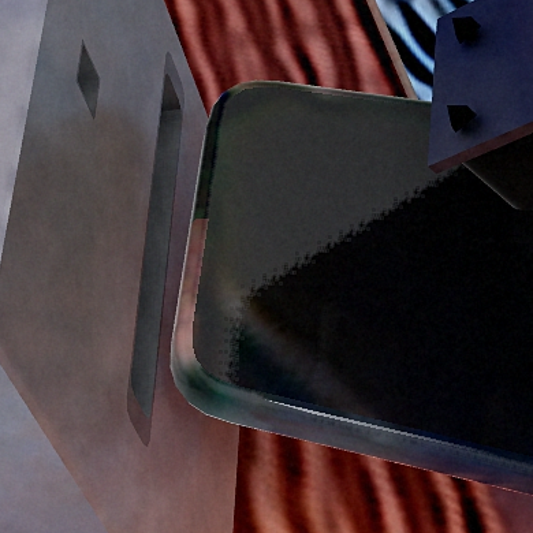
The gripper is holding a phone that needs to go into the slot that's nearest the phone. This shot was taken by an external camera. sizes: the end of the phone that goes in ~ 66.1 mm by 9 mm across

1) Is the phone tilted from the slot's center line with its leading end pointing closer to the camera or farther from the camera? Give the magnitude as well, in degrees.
17 deg closer

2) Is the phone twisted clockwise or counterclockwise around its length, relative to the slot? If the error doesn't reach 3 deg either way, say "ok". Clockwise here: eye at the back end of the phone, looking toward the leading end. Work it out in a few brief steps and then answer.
Across its leading end, its midline runs from (167, 373) to (208, 104)
Matched to the slot, that would run from (168, 367) to (207, 111)
So it's rolled about 4° counterclockwise
Final answer: Counterclockwise

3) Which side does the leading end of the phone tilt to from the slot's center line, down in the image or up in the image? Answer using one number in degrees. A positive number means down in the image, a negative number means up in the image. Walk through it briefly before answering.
Leading end at (189, 231)
50 mm back along its center line: (487, 284)
If it were straight, that would be at (499, 193)
The difference has a component of 91.3 px down in the image
At about 6.24 px/mm, that's 91.3 / 6.24 = 14.6 mm
Its back end leans asin(14.6 / 50) = 17° that way, so its leading end points up in the image
Final answer: -17
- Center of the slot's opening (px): (158, 235)
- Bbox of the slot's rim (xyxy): [129, 67, 182, 424]
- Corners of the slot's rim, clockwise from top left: (166, 67), (182, 109), (149, 424), (129, 386)
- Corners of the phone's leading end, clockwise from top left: (212, 89), (170, 359), (164, 386), (205, 120)
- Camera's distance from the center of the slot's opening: 25.9 cm
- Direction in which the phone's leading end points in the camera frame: [-0.98, -0.17, 0.01]
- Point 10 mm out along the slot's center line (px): (216, 228)
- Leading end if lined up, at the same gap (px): (189, 231)
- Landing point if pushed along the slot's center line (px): (158, 235)
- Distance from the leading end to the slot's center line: 0.1 mm
